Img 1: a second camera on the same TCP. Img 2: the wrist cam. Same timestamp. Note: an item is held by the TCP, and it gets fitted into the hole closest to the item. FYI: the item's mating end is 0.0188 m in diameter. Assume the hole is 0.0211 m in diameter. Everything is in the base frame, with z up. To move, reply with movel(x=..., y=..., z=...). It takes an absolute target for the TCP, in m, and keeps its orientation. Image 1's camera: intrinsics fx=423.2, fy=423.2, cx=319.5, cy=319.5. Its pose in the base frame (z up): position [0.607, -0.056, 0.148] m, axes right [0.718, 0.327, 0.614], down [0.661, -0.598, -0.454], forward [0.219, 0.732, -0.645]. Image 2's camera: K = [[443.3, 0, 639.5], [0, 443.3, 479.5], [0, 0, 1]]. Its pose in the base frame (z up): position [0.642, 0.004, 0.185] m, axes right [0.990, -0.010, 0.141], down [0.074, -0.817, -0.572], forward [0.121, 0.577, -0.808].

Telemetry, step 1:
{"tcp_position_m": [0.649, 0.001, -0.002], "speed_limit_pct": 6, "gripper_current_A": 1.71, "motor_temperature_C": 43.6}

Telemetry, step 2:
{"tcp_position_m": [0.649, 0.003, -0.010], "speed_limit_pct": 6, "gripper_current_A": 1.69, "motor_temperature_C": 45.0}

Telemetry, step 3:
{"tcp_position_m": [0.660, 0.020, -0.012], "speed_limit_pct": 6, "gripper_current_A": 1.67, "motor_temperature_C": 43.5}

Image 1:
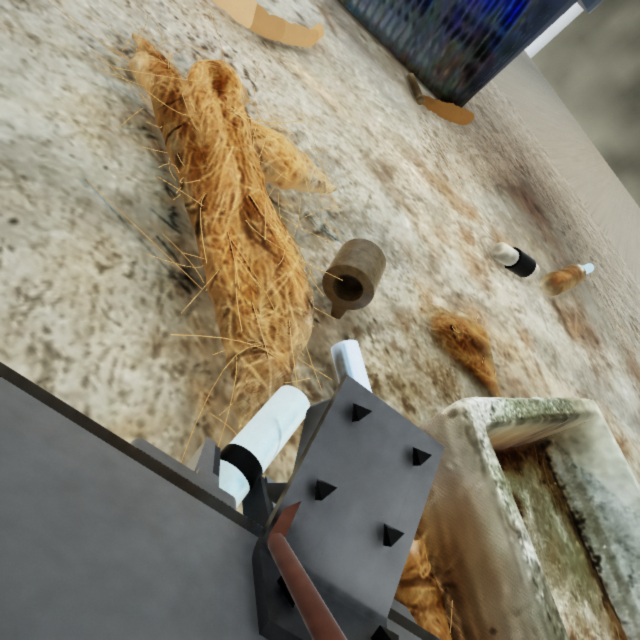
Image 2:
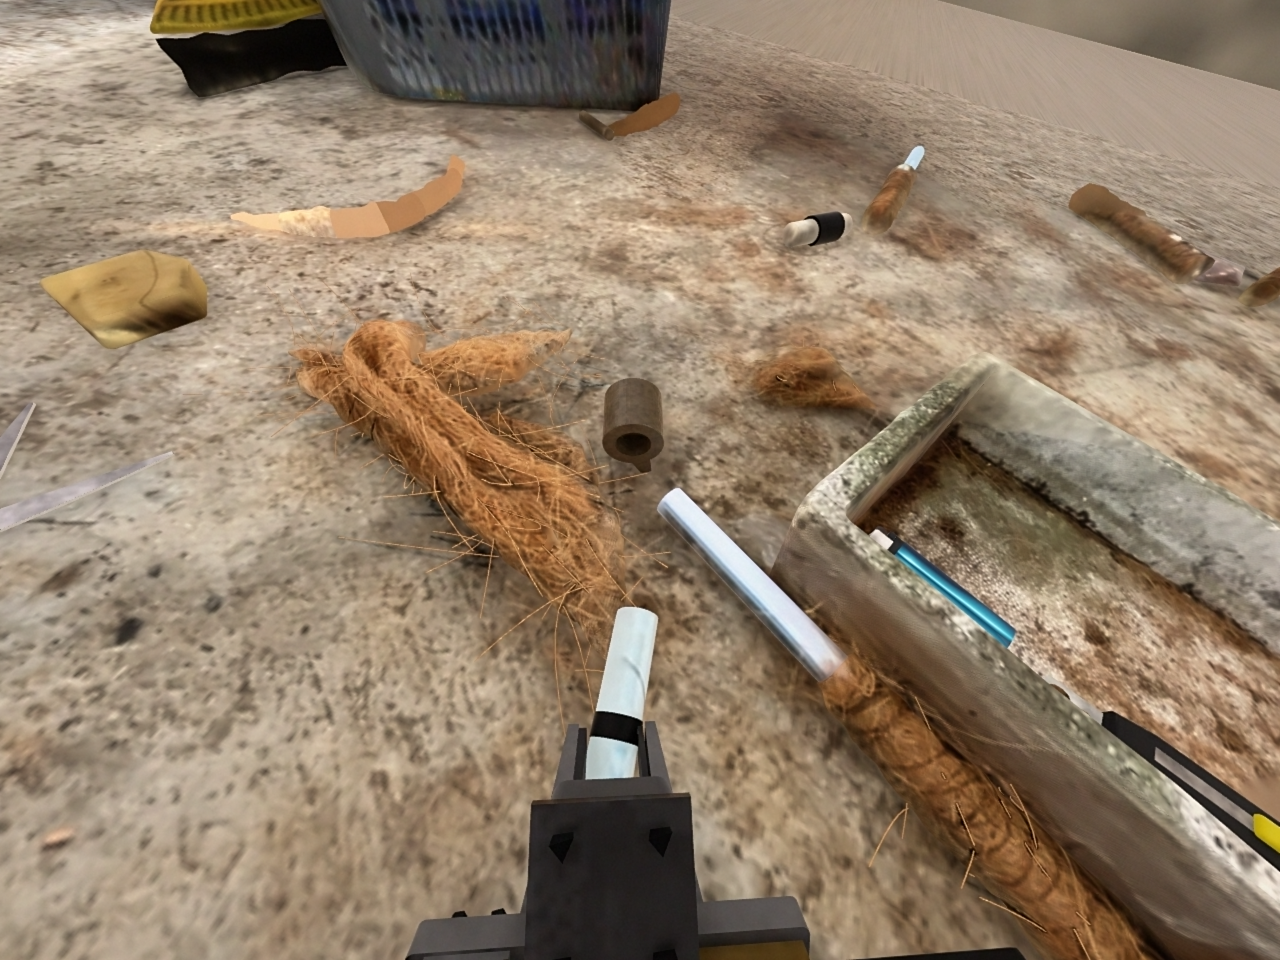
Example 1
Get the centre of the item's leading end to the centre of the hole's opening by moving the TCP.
movel(x=0.658, y=0.120, z=-0.012)

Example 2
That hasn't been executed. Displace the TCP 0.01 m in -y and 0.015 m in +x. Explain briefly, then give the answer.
Now at [0.660, 0.020, -0.012]
Move by [0.015, -0.010, 0.000]
x: 0.660 + 0.015 = 0.675
y: 0.020 - 0.010 = 0.010
z: -0.012 + 0.000 = -0.012
=> movel(x=0.675, y=0.010, z=-0.012)

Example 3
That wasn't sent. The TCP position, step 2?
[0.649, 0.003, -0.010]
